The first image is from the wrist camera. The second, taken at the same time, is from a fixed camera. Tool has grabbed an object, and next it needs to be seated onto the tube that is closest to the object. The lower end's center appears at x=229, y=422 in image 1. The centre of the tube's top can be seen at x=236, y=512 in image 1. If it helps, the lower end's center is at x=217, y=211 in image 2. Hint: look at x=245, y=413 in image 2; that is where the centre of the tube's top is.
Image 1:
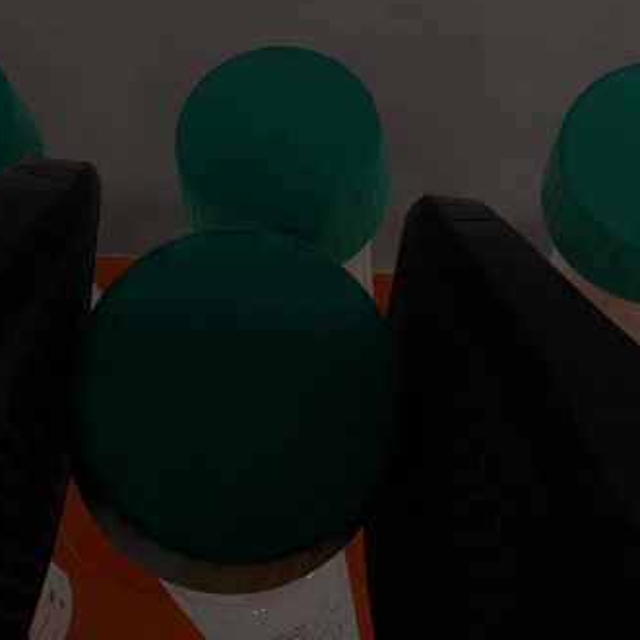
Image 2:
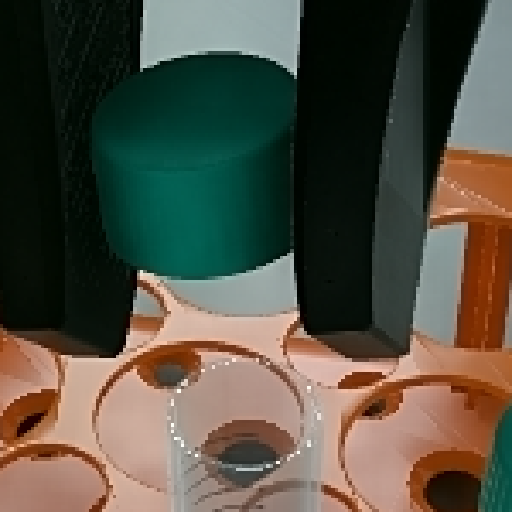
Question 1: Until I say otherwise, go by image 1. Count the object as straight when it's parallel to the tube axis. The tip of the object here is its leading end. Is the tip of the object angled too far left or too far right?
Too far left

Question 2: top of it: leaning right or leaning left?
right

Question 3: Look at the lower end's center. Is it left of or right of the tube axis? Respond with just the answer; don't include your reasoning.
right

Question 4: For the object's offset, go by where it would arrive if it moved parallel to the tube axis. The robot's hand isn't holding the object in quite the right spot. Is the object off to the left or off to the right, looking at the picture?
It's off to the right.

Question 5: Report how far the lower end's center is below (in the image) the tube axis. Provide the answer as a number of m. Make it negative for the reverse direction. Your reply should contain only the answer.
0.0004
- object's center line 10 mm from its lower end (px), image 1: x=237, y=389
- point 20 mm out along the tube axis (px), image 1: x=204, y=446
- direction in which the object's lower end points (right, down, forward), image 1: [-0.04, 0.42, 0.91]
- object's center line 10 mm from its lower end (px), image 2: x=198, y=120
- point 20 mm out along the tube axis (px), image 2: x=244, y=270
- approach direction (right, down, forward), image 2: [-0.02, 0.61, 0.79]
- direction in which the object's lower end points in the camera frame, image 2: [0.14, 0.69, 0.71]
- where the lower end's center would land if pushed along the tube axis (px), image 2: x=221, y=409
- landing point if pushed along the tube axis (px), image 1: x=266, y=515

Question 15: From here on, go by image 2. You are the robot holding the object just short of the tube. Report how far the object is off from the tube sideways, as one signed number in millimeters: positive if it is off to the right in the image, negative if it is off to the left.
-2.5 mm
